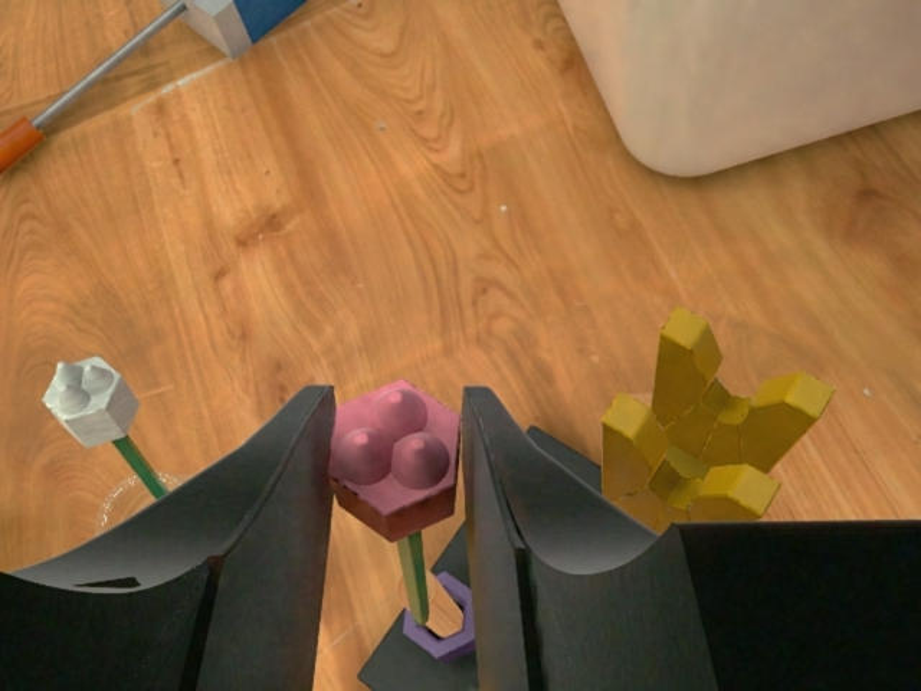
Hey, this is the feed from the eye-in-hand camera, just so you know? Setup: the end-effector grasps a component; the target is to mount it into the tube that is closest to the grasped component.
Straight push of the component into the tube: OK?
No. Tilt the component's back end 7° left and 2° down in the image, pivoting on its bottom. Move the component 9 mm up in the image. Then guide it straight in.
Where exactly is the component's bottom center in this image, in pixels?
[421, 618]
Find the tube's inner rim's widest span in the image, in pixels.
37
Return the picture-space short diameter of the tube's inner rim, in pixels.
35
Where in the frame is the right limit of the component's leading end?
[428, 618]
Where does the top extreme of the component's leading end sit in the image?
[421, 610]
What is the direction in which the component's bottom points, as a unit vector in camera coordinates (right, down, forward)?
[-0.01, 0.46, 0.89]
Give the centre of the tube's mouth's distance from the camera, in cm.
27.0 cm
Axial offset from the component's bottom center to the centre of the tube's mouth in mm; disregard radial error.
Can't tell exactly when looking along the axis: roughly 0 to 15 mm. A look from the side would help.
